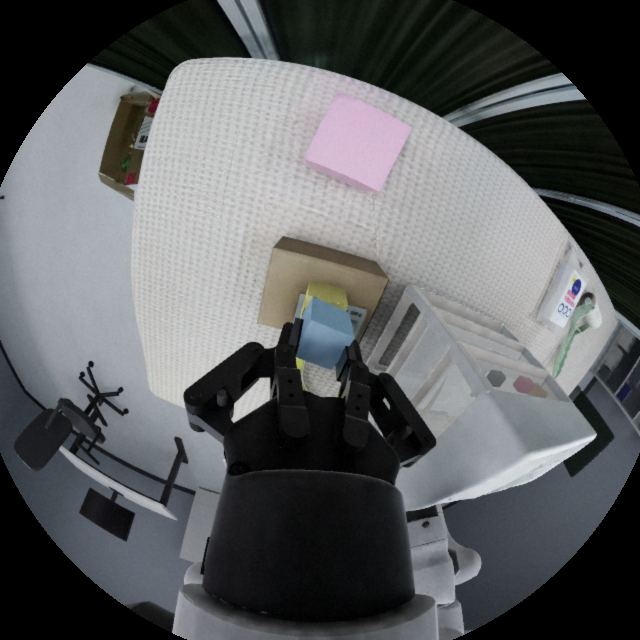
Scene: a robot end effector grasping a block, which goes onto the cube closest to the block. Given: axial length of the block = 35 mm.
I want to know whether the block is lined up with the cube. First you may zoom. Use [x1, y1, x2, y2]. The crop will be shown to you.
[260, 260, 370, 370]
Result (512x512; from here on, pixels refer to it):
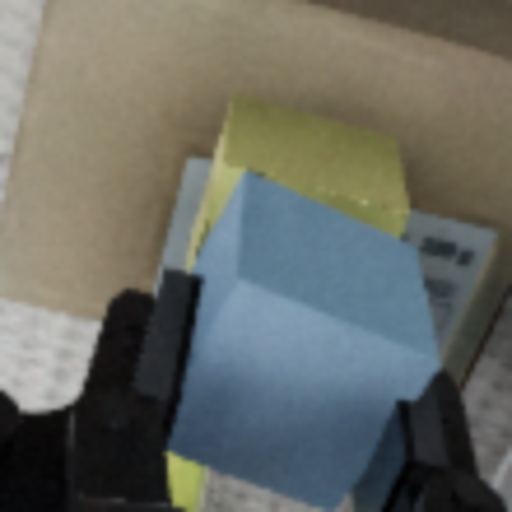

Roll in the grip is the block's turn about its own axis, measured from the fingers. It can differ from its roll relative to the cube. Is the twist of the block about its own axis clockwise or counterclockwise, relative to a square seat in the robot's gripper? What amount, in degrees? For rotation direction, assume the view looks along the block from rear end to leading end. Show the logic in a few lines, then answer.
Across its leading end, its midline runs from (201,246) to (370,318)
Square in the fingers, that would run from (196,260) to (377,305)
So it's rolled about 11° clockwise
=> Clockwise, 11°

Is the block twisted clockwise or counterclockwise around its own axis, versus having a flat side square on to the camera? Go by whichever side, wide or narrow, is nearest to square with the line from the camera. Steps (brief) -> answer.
Across its leading end, its midline runs from (201,246) to (370,318)
Square to the camera, that would run from (193,284) to (382,281)
So it's rolled about 28° clockwise
=> Clockwise

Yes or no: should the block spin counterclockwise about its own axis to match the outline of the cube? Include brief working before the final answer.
Across its leading end, its midline runs from (201,246) to (370,318)
Matched to the cube, that would run from (196,260) to (376,305)
So it's rolled about 10° clockwise
=> Yes

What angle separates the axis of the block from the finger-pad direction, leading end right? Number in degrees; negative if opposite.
-2

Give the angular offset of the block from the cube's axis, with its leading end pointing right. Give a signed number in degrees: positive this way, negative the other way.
0
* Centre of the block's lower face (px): (287,283)
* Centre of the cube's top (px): (289,270)
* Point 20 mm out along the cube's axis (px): (289,329)
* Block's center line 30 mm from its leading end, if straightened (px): (288,382)
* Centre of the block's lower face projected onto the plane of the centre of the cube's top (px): (287,259)
